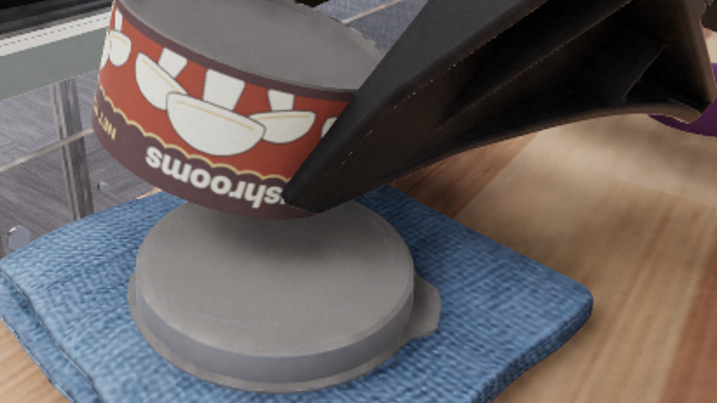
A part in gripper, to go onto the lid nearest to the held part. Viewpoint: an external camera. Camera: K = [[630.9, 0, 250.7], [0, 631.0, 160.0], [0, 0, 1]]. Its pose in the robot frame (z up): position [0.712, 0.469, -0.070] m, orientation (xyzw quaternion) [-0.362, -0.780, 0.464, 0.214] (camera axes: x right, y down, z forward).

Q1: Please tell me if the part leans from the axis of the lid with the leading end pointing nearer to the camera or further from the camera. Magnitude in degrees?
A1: 0°
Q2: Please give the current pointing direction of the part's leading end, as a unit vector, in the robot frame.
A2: [0.19, -0.22, -0.96]
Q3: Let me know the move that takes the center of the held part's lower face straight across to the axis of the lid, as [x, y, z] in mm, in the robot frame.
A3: [10.1, 23.7, 0.0]
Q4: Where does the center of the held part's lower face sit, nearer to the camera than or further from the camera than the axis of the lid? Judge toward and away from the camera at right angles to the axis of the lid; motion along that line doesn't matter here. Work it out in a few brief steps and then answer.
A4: Leading end at [225, 138], lid at [274, 251]
Gap along the axis ≈ 17.0 mm
Pushed straight on, it lands at [226, 197]
Its miss has a component of 53.7 px further from the camera
Scale that way ≈ 2.32 px/mm
Offset = 53.7 / 2.32 = 23.1 mm
So: Further
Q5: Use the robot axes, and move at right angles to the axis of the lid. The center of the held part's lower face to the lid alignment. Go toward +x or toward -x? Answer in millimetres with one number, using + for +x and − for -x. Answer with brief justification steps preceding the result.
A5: Move to the right ≈ 11.4 mm, along [-0.65, 0.76, 0.00]
Move further from the camera ≈ -23.1 mm, along [-0.76, -0.65, 0.00]
x: 11.4 × -0.65 + -23.1 × -0.76 = 10.1 mm
So: 10.1
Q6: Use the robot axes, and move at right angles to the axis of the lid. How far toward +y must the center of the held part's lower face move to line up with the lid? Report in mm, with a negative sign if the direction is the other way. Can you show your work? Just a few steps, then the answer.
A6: Move to the right ≈ 11.4 mm, along [-0.65, 0.76, 0.00]
Move further from the camera ≈ -23.1 mm, along [-0.76, -0.65, 0.00]
y: 11.4 × 0.76 + -23.1 × -0.65 = 23.7 mm
So: 23.7
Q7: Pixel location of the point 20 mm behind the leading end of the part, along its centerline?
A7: [248, 65]
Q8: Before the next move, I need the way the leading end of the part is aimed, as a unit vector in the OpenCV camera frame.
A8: [-0.29, 0.84, 0.45]
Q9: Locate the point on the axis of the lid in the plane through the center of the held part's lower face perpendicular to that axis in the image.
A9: [275, 187]
